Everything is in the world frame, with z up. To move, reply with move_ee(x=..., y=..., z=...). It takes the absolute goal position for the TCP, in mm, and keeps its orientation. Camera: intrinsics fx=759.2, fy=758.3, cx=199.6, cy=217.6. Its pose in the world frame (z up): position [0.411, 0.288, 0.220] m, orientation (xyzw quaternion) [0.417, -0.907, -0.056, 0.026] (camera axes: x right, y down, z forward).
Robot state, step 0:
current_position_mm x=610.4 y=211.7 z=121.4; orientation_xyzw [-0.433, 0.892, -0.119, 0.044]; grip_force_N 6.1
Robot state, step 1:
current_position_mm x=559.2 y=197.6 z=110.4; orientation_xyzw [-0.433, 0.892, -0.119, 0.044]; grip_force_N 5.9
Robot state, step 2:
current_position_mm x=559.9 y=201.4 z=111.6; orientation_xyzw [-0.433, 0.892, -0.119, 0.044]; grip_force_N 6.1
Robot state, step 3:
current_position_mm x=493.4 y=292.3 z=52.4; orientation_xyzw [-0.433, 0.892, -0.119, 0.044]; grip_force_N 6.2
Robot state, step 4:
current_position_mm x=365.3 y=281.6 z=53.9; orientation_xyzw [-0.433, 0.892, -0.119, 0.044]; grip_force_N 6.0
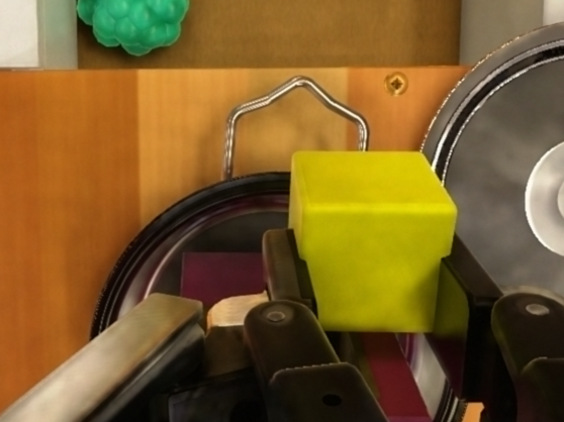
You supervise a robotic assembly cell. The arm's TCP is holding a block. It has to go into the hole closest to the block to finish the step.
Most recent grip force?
6.0 N
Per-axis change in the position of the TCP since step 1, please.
x=-193.9 y=84.0 z=-56.5
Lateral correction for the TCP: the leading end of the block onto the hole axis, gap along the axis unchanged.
move_ee(x=374.9, y=295.7, z=60.6)
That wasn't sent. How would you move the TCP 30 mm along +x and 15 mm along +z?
move_ee(x=395.3, y=281.6, z=68.9)
